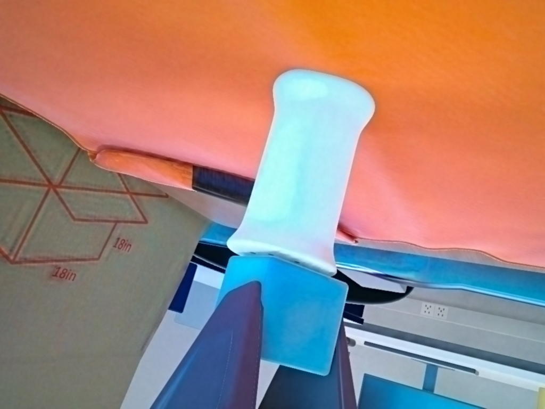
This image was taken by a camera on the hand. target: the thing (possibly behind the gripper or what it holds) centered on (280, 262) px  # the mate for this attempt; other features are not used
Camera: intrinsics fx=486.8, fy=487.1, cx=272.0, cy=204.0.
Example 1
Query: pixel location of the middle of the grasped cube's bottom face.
[288, 268]
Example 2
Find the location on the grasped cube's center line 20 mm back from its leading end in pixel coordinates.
[267, 346]
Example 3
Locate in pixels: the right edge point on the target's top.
[335, 277]
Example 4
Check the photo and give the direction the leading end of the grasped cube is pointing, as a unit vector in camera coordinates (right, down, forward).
[0.26, -0.93, 0.26]
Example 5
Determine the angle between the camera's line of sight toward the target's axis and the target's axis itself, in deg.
81.2°
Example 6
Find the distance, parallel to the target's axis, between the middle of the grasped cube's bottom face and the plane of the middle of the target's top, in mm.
1 mm
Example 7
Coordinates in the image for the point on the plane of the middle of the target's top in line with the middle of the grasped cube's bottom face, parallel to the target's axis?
[289, 264]
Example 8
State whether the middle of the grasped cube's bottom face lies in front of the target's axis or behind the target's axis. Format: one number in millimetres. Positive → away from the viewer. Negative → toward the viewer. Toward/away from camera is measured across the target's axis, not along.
0
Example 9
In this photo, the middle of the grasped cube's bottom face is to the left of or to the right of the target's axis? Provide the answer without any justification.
Right
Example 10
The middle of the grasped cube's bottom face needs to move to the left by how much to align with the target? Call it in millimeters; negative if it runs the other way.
2
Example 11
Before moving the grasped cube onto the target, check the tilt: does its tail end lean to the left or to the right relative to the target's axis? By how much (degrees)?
Right, 0.1°
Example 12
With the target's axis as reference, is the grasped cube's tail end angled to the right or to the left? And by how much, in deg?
Right, 0.1°
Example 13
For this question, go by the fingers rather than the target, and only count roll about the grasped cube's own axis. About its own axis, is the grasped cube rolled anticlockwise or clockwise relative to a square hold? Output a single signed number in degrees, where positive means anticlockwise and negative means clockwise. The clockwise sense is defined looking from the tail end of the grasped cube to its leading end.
5.2
